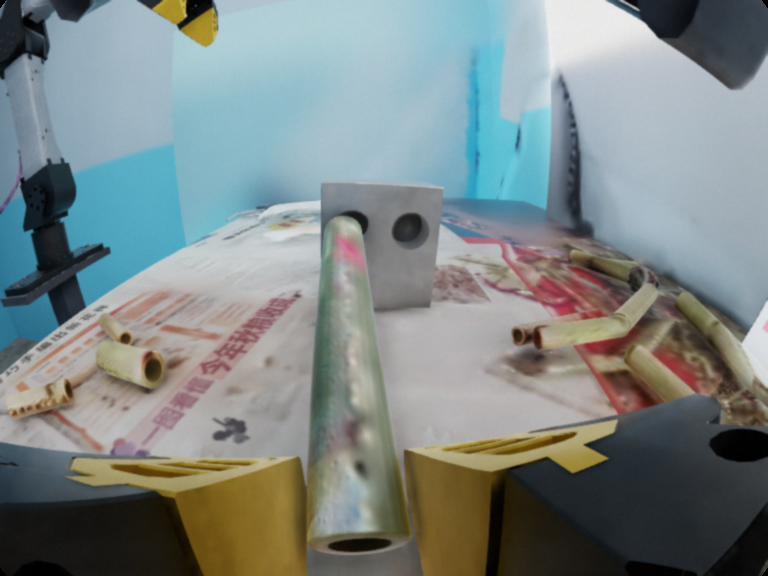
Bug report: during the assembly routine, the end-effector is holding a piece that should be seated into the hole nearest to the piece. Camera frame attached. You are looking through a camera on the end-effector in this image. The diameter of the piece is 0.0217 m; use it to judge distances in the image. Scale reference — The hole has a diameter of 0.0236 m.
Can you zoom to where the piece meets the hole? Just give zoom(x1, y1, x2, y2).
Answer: zoom(290, 200, 400, 310)
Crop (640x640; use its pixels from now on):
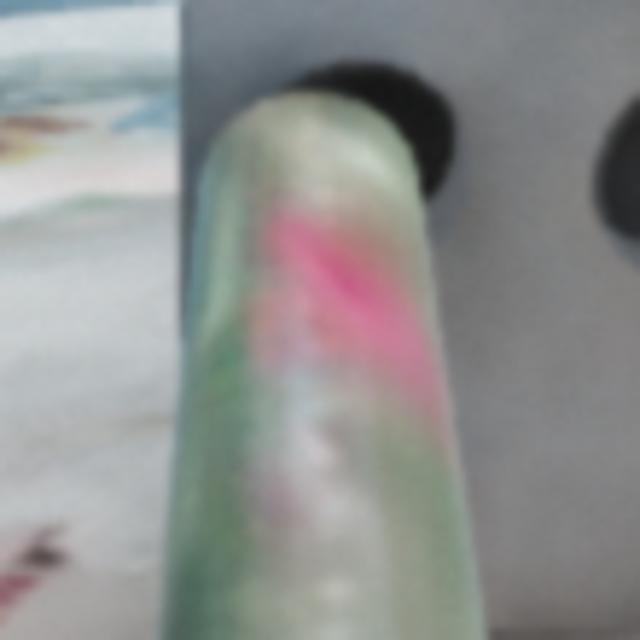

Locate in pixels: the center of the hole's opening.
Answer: (357, 173)

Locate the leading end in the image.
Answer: (309, 190)

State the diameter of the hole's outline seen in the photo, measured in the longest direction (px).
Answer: 229 px

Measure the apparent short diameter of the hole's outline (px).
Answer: 219 px

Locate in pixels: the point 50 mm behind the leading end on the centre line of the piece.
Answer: (314, 437)

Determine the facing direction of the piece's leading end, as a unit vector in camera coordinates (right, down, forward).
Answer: [-0.12, -0.53, 0.84]

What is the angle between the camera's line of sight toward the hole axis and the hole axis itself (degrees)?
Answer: 12.8°

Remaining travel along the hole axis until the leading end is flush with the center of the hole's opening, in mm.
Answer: Can't tell exactly from nearly end-on: roughly 0 to 10 mm. A side view would settle it.

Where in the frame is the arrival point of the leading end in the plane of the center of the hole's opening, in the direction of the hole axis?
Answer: (308, 177)

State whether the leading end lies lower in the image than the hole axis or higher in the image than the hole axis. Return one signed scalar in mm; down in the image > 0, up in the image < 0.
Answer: 0.3

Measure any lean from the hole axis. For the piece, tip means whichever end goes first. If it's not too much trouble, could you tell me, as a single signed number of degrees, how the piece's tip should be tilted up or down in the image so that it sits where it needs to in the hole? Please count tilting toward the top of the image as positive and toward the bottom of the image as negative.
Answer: -9.3°

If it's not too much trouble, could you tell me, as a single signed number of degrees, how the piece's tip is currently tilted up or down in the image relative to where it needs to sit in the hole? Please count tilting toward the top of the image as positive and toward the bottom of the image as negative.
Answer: +9.3°
